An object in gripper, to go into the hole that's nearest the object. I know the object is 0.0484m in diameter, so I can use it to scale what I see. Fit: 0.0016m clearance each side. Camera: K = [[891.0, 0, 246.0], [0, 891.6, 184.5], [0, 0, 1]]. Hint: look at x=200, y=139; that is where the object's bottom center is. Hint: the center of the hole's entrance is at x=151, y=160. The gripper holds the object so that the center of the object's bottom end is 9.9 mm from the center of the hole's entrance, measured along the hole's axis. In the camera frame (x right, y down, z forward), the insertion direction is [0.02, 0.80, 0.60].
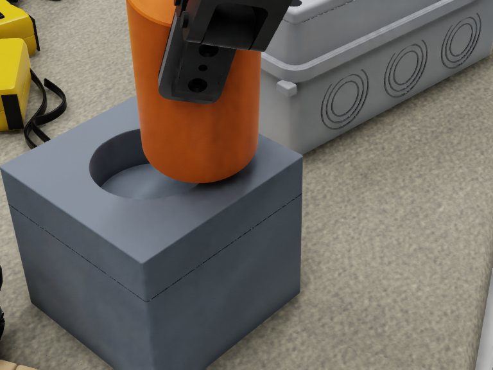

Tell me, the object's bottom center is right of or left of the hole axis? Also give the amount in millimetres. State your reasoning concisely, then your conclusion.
Bottom at x=200, y=139, hole at x=151, y=160
Gap along the axis ≈ 9.9 mm
Pushed straight in, it lands at x=201, y=159
Its miss has a component of 49.8 px right
Scale that way ≈ 2.37 px/mm
Offset = 49.8 / 2.37 = 21.0 mm
Answer: Right, 21.0 mm
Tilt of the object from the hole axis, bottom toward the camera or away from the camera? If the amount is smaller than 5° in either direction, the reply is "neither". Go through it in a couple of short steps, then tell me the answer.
Bottom at x=200, y=139
20 mm back along its center line: x=198, y=105
If it were straight, that would be at x=197, y=98
The difference has a component of 6.1 px toward the camera
At about 1.32 px/mm, that's 6.1 / 1.32 = 4.6 mm
Its top leans asin(4.6 / 20) = 13° that way, so its bottom points away from the camera
Answer: Away
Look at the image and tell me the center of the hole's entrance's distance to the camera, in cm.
37.9 cm
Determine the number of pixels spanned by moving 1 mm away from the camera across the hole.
1.4
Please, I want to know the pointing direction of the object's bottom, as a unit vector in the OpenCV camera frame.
[-0.01, 0.64, 0.77]
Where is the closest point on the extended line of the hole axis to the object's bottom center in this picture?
x=149, y=141
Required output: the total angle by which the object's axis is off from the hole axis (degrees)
13°
